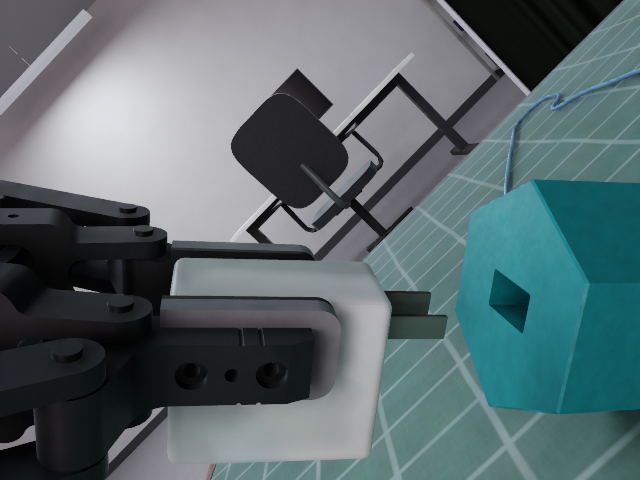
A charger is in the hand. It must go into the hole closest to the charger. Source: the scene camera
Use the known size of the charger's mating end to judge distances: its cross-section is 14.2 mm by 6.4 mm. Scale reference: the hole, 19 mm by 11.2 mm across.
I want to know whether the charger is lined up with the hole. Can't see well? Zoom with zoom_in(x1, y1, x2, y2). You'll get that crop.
zoom_in(270, 130, 620, 480)
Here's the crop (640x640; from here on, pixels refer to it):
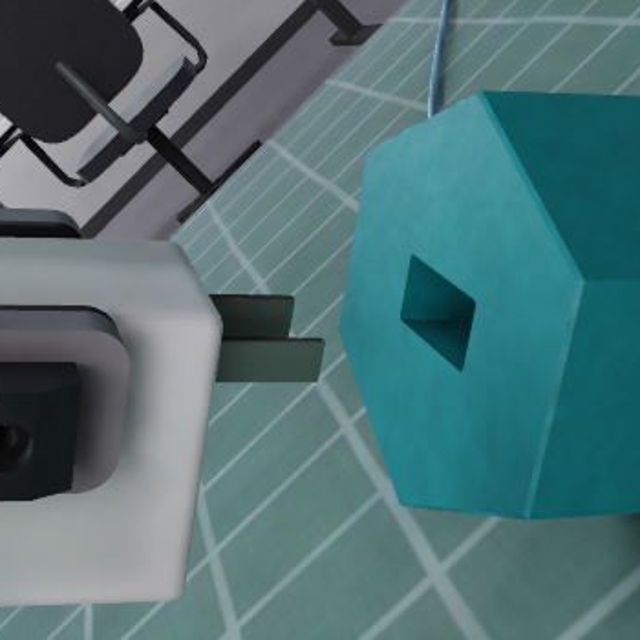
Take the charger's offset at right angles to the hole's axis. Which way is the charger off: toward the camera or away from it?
Toward the camera, 6.3 mm.
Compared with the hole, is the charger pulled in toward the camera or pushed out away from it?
Pulled in
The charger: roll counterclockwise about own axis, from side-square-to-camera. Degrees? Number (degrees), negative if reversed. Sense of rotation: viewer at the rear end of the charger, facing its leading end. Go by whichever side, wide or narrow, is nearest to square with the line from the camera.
-28
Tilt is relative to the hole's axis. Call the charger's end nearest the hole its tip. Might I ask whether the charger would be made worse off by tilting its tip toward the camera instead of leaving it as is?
Yes
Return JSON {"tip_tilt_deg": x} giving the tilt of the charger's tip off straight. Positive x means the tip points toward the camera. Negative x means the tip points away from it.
{"tip_tilt_deg": 4}
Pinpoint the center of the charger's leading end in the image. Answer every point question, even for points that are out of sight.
(305, 337)
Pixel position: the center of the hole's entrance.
(435, 310)
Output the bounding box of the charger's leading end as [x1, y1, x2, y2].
[286, 294, 326, 384]
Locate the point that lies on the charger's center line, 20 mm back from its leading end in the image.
(164, 336)
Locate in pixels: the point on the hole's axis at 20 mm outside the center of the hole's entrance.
(311, 312)
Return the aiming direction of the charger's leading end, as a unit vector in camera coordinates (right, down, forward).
[0.98, 0.03, 0.17]
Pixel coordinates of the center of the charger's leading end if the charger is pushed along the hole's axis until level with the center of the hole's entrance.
(460, 334)
